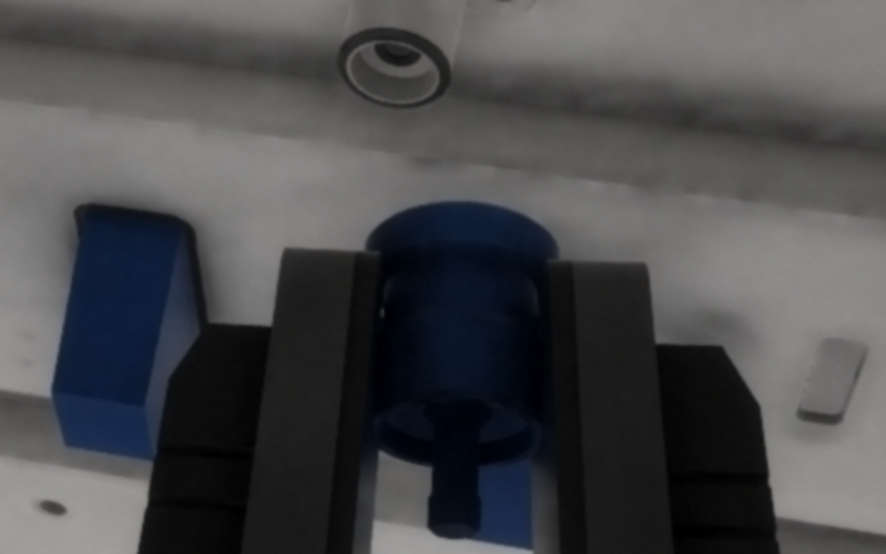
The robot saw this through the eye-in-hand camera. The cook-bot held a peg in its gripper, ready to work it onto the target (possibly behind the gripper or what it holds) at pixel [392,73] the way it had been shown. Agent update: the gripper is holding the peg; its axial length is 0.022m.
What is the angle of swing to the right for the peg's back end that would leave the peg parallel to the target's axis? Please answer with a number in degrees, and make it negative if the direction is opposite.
-8

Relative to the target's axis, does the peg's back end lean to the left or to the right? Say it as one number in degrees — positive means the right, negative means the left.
+8

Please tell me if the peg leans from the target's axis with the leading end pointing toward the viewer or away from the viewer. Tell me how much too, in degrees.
6° toward

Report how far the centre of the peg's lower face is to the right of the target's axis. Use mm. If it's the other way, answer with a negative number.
+7.5

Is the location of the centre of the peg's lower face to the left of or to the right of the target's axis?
Right

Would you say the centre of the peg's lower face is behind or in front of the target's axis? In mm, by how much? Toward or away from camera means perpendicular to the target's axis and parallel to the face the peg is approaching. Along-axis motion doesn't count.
9.1 mm behind

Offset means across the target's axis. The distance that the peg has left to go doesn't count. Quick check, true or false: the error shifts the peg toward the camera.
False
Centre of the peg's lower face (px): (461, 247)
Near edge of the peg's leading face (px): (475, 198)
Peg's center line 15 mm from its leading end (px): (456, 434)
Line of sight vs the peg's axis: 60°
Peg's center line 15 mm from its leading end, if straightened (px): (428, 420)
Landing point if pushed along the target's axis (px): (476, 169)
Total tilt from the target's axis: 10°
